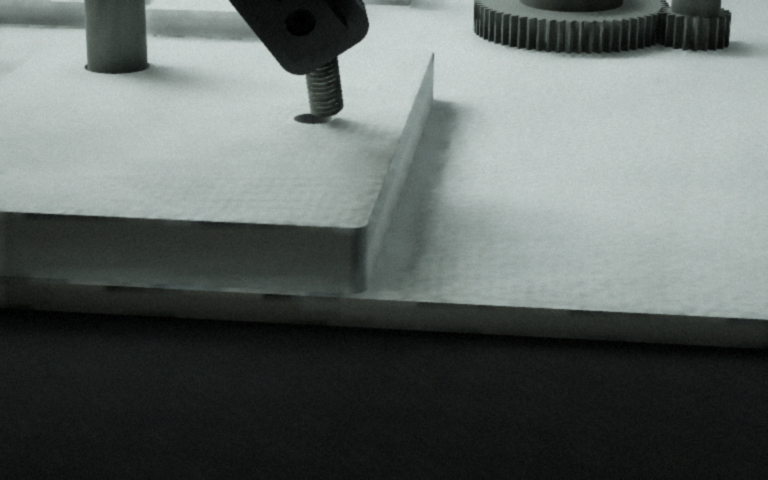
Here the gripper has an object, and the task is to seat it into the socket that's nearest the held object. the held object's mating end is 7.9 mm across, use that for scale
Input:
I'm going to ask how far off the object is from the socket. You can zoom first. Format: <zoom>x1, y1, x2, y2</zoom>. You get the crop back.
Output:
<zoom>270, 40, 390, 160</zoom>
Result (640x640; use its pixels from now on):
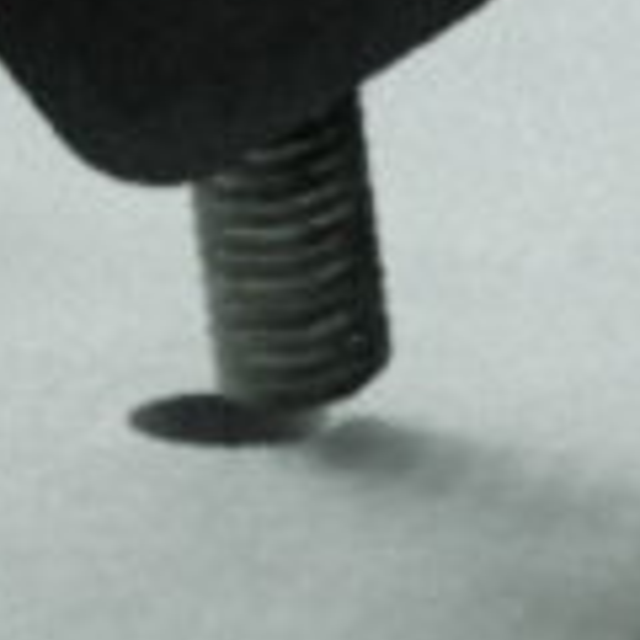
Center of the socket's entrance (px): [232, 417]
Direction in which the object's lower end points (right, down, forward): [0.09, 0.81, 0.57]
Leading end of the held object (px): [304, 367]
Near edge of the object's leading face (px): [307, 413]
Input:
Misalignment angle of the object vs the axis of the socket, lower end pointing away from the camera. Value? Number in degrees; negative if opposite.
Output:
15
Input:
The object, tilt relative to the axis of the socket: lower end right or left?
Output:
Right
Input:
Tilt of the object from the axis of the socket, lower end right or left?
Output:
Right
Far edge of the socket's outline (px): [232, 389]
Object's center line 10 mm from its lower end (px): [277, 167]
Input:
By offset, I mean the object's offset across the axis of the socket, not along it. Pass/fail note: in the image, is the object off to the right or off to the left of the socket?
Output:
Off to the right
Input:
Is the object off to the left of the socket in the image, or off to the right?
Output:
It's off to the right.
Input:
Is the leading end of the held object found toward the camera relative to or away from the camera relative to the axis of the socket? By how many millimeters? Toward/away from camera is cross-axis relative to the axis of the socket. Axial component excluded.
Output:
Toward, 1.3 mm
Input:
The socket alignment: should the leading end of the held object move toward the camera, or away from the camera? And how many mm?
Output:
Away, 1.3 mm
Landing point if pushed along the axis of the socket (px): [304, 424]
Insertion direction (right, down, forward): [-0.01, 0.94, 0.34]
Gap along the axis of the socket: 2.6 mm
